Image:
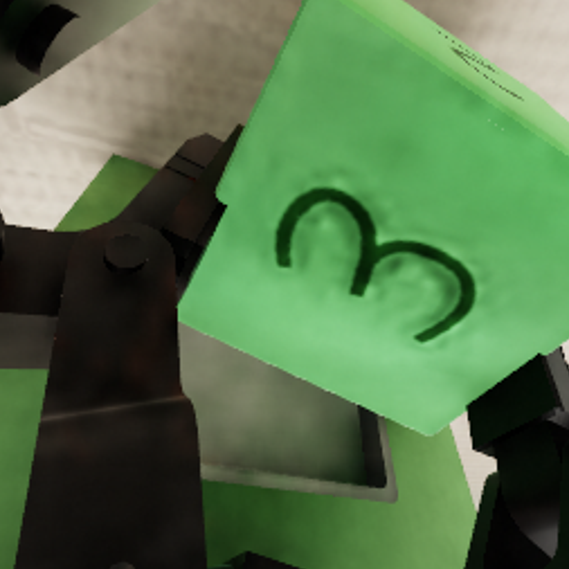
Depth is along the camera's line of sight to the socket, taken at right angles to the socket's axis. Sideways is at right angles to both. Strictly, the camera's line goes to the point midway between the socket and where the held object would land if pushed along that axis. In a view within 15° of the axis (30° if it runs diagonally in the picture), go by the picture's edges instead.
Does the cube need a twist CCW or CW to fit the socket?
It needs a 10° twist CCW.
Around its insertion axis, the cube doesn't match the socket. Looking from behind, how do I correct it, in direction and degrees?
Counter-clockwise by 10°
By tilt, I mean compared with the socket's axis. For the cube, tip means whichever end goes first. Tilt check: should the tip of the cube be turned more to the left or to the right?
right
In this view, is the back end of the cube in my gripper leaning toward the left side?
No
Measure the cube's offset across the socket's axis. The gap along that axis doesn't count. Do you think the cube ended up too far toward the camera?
No
